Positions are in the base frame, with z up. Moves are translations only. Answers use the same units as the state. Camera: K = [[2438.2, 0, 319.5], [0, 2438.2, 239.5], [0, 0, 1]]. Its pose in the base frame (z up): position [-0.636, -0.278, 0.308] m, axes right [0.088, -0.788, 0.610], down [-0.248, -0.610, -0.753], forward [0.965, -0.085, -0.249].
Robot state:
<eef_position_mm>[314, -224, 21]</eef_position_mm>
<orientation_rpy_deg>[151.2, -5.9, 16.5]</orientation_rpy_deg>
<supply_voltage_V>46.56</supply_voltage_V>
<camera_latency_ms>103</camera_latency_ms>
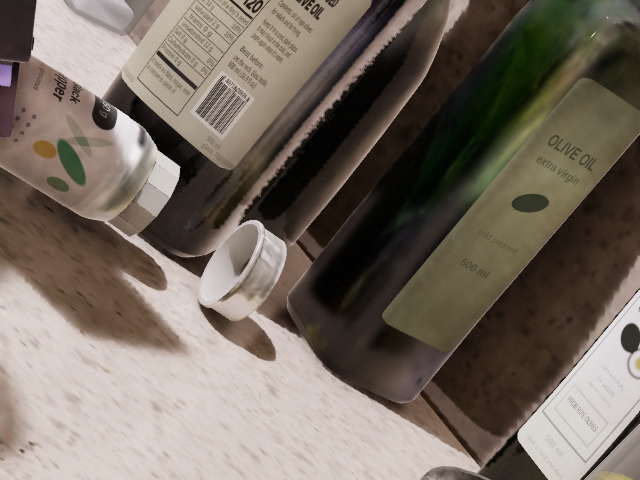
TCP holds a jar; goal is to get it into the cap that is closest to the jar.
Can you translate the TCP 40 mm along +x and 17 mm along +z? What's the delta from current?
[40, 0, 17]
